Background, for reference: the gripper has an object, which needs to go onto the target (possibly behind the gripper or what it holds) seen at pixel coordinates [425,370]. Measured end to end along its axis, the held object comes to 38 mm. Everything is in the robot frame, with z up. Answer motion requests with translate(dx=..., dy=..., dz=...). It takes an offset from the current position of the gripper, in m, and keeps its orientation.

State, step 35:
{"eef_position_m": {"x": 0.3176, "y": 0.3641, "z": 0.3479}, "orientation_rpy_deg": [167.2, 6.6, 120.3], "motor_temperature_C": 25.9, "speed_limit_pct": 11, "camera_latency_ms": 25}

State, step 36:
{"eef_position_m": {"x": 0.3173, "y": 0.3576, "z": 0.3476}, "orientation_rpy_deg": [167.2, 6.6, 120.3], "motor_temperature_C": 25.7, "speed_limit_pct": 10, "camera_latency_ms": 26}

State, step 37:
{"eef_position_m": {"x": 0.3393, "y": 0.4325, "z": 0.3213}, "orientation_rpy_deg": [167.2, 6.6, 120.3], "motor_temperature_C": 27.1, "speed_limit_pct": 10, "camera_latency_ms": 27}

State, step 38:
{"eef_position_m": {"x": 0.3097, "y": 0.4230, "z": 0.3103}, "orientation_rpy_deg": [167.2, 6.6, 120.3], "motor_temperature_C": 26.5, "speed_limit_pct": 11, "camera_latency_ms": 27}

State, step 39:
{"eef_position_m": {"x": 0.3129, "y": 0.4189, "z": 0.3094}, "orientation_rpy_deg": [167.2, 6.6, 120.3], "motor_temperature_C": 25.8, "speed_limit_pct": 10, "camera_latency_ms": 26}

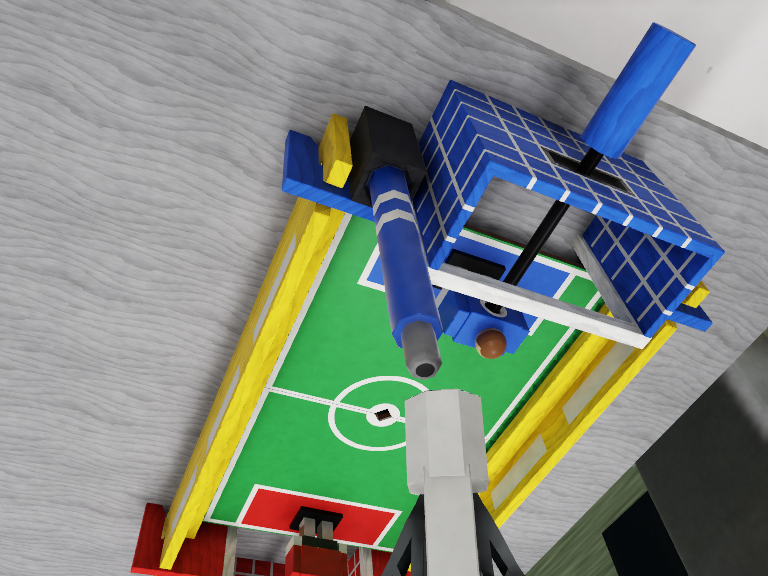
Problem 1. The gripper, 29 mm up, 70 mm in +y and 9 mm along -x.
translate(dx=-0.0090, dy=0.0700, dz=0.0290)

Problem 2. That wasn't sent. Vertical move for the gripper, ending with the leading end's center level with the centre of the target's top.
translate(dx=0.0000, dy=0.0000, dz=-0.0123)

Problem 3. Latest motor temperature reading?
25.8 C

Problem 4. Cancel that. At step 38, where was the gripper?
{"x": 0.3097, "y": 0.4230, "z": 0.3103}
